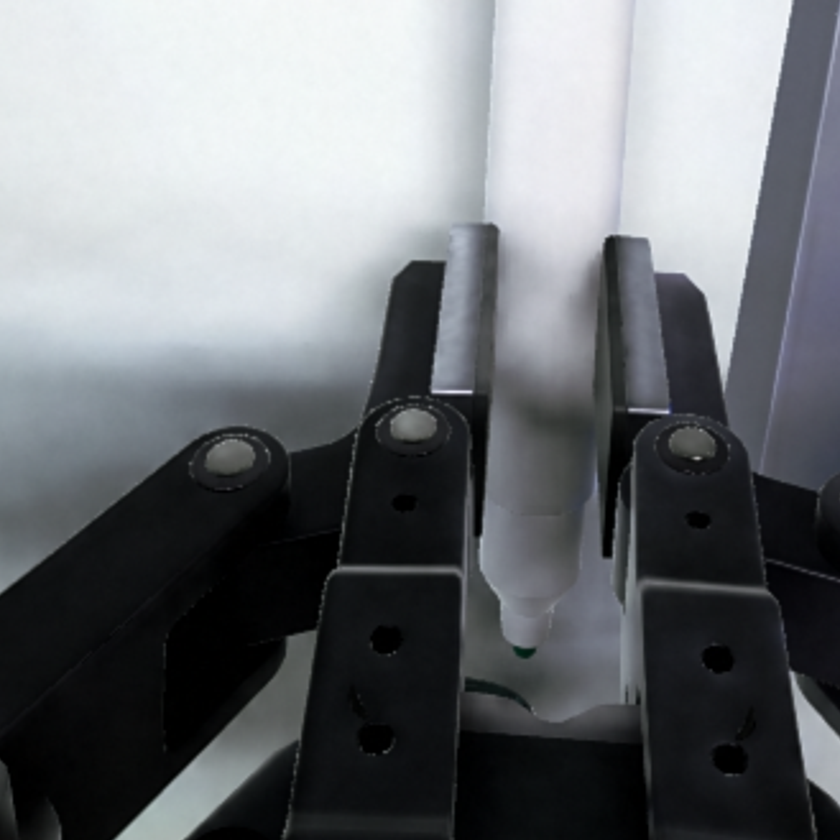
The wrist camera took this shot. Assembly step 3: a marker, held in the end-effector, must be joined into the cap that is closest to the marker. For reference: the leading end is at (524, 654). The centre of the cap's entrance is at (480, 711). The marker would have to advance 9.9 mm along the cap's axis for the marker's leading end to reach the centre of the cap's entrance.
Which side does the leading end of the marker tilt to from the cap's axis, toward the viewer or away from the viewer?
Away

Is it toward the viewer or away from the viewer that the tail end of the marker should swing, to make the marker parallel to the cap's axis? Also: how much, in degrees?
Away, 11°

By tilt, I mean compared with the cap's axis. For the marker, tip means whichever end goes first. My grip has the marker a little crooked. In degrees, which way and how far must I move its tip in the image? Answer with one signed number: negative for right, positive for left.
4°

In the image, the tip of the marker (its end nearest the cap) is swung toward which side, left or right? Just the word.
right

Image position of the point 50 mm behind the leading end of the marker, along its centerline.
(543, 357)

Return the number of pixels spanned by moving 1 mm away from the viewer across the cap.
4.0

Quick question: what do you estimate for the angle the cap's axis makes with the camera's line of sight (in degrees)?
58°

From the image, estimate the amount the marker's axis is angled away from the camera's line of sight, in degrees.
49°

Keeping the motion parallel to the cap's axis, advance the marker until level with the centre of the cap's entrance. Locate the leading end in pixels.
(515, 716)
